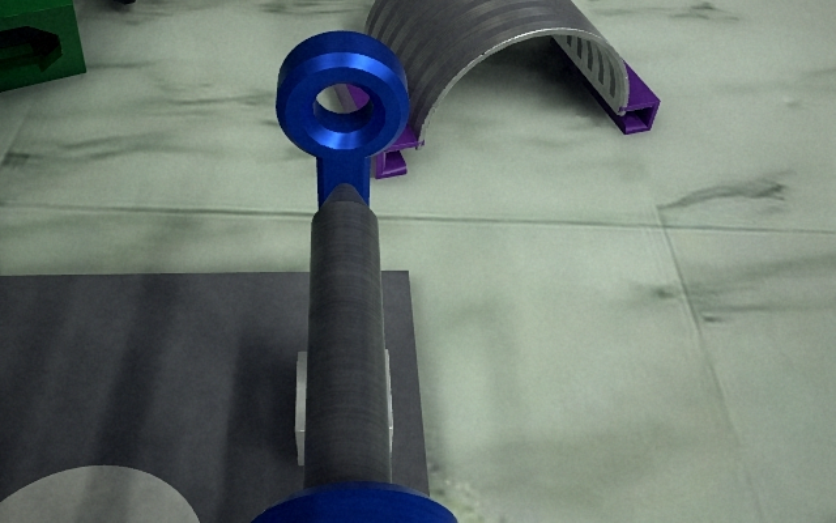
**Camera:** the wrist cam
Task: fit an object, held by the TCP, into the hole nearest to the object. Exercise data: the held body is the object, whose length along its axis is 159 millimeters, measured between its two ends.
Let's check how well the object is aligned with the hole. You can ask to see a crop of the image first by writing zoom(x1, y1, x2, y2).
zoom(200, 100, 570, 470)
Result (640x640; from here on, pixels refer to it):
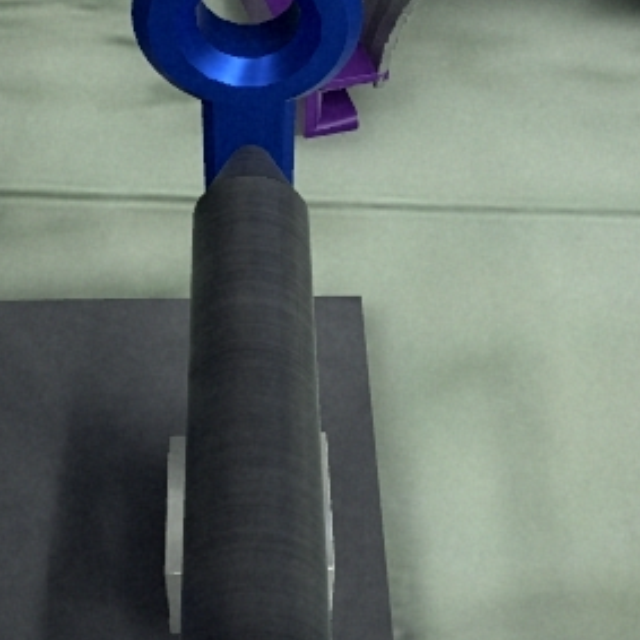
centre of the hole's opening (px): (248, 29)
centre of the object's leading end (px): (250, 158)
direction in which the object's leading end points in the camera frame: [-0.07, -0.73, 0.68]
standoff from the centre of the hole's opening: 23.7 mm
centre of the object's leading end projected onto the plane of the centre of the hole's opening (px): (247, 24)
